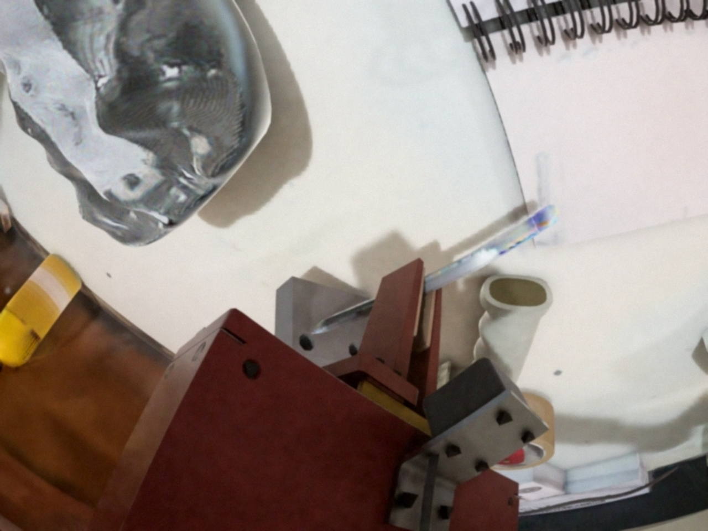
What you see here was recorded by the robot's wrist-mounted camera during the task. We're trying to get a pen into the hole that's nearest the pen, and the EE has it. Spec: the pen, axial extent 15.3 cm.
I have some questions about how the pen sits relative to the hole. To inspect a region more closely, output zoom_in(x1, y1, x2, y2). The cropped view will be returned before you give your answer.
zoom_in(270, 280, 370, 380)
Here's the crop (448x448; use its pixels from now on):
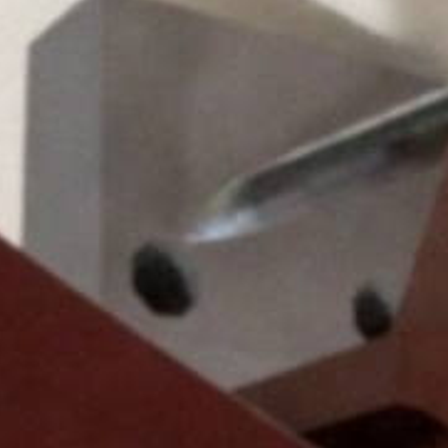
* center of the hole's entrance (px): (166, 278)
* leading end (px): (182, 235)
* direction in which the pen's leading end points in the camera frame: [-0.68, 0.40, 0.61]
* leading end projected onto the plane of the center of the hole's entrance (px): (168, 243)
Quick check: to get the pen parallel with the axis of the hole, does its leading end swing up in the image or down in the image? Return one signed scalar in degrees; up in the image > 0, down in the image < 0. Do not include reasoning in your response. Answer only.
-3.6
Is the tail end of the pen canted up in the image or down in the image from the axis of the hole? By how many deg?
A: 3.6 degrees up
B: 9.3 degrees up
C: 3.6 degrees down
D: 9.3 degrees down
C
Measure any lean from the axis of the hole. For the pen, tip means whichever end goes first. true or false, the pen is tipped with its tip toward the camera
true
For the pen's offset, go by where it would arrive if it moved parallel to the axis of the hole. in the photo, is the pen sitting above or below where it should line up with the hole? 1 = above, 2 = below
1
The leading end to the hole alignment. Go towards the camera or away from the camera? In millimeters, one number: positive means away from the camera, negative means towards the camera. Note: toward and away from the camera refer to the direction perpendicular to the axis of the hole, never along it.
-3.3
